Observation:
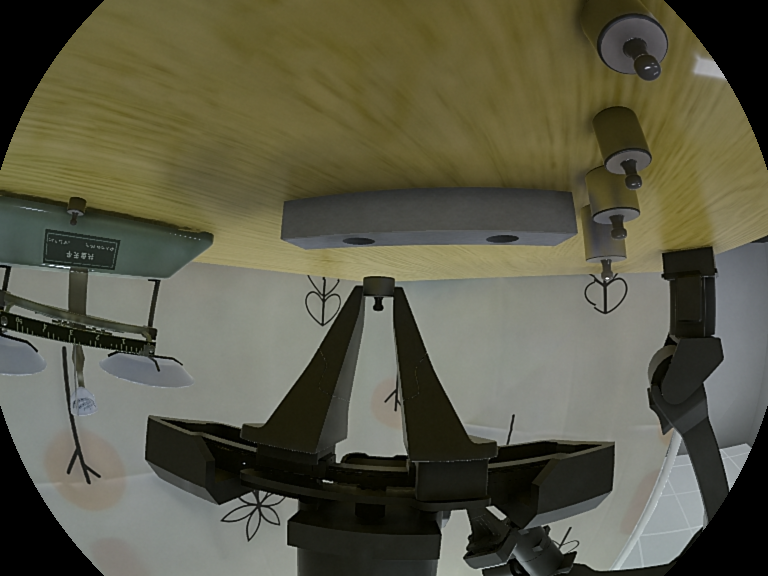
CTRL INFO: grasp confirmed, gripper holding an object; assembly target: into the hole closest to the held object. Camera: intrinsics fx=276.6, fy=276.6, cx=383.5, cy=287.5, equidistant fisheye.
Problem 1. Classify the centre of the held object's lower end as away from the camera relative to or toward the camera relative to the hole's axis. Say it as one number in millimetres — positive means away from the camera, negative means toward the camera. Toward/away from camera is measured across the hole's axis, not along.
-2
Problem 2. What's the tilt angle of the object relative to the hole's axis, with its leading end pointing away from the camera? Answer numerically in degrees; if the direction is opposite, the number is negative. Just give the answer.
1.6
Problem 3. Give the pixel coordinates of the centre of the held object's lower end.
(379, 277)
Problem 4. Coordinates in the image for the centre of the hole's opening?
(358, 241)
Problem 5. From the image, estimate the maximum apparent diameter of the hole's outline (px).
33 px
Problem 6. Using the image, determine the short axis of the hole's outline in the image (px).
7 px
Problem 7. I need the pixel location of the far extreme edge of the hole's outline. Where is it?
(359, 244)
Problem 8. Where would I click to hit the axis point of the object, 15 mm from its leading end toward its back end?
(378, 311)
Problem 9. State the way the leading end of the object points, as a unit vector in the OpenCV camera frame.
[0.03, -1.00, 0.09]
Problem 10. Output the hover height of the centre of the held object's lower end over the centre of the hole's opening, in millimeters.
17 mm
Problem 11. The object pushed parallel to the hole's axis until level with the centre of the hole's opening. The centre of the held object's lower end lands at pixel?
(379, 240)
